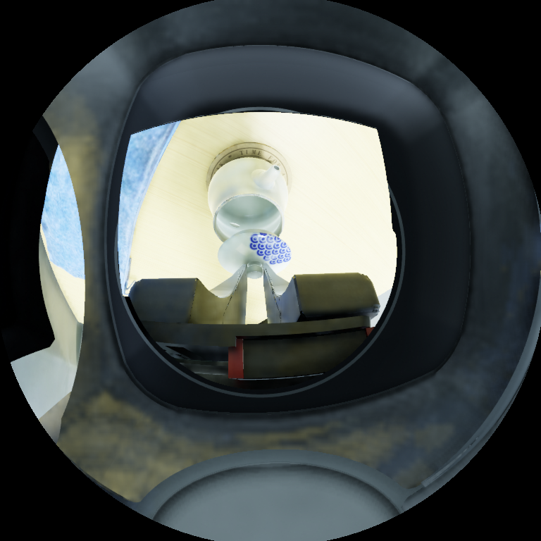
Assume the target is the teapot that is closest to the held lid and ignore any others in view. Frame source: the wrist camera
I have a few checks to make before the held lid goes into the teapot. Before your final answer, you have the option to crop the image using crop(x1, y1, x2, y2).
crop(180, 160, 330, 310)
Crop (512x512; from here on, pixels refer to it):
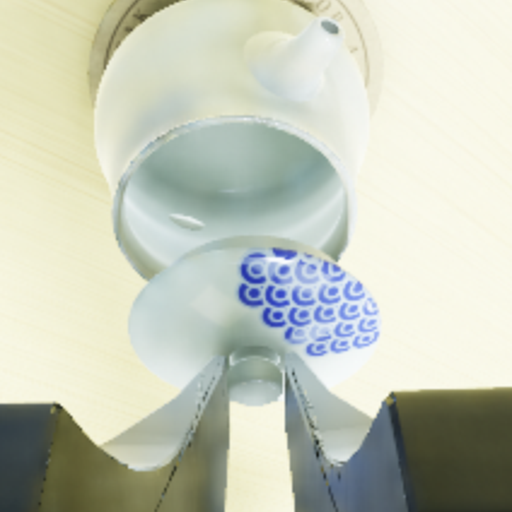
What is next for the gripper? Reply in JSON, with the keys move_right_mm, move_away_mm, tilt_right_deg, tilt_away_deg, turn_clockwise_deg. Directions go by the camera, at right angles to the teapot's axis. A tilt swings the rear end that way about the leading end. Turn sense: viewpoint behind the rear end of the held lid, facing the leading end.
{"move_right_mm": -3.8, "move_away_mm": -18.1, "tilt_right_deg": 3, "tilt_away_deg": -5, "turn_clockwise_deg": 0}
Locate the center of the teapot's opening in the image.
(235, 223)
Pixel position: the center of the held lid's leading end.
(254, 302)
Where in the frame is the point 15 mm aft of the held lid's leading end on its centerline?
(254, 349)
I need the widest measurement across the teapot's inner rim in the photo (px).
229
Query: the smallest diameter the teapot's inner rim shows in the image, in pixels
179
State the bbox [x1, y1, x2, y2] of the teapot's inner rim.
[120, 123, 348, 303]
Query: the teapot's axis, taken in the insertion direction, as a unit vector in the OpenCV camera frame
[-0.11, -0.78, 0.61]
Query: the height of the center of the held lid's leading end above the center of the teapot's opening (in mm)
10.7
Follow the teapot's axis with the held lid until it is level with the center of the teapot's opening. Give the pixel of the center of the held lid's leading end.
(252, 274)
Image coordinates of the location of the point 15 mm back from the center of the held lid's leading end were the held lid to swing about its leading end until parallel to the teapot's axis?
(257, 345)
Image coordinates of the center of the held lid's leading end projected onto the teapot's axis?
(236, 250)
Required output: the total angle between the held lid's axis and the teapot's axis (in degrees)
6
